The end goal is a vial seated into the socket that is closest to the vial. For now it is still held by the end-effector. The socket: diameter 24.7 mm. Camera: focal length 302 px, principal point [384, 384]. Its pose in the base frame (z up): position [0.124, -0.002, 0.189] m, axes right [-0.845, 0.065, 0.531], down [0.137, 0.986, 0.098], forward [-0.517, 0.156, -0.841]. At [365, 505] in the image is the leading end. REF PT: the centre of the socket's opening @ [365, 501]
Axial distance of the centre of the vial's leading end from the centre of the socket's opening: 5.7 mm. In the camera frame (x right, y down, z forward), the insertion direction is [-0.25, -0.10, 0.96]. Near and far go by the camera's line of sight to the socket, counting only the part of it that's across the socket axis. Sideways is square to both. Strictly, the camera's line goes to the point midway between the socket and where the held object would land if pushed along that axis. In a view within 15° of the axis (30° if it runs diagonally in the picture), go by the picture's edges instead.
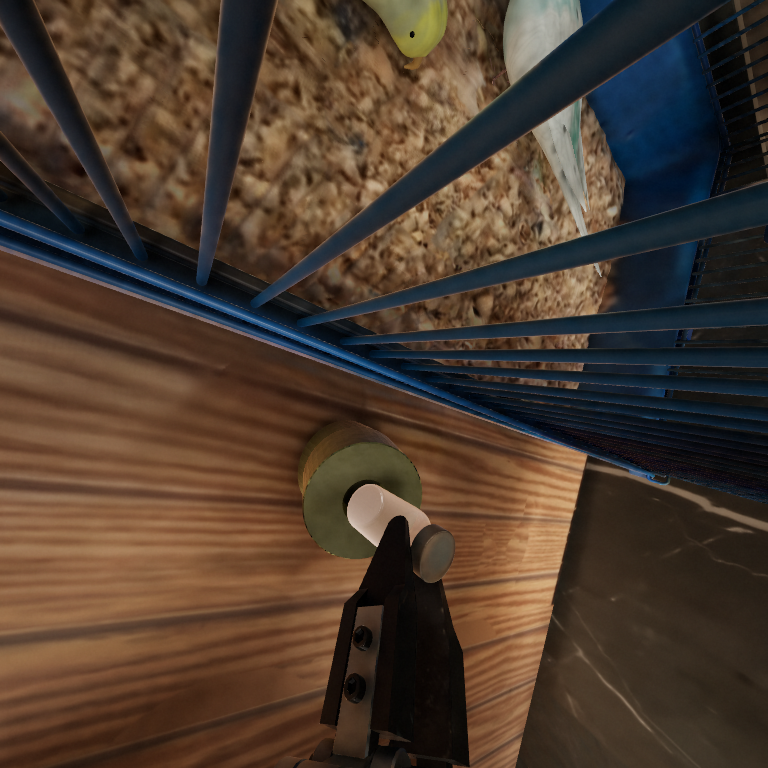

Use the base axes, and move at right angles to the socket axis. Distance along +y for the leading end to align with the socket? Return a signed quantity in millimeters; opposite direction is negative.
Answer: +1

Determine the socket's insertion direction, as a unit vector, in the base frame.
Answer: [-0.30, 0.04, -0.95]

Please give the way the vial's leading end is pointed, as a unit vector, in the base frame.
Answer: [0.08, 0.03, -1.00]

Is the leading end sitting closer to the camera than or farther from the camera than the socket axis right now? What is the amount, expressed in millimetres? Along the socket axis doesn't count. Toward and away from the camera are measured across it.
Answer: 2 mm closer

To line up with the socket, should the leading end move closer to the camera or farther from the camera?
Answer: farther

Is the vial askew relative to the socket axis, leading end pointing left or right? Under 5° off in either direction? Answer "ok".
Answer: left

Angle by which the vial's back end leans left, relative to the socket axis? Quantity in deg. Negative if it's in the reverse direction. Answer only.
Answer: -21

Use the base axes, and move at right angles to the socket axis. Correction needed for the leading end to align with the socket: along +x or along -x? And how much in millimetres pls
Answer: 1 mm -x
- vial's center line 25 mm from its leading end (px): [395, 526]
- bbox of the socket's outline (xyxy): [342, 479, 387, 524]
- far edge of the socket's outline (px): [373, 521]
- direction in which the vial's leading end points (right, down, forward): [-0.59, -0.06, 0.80]
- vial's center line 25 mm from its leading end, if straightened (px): [376, 532]
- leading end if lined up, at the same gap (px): [367, 507]
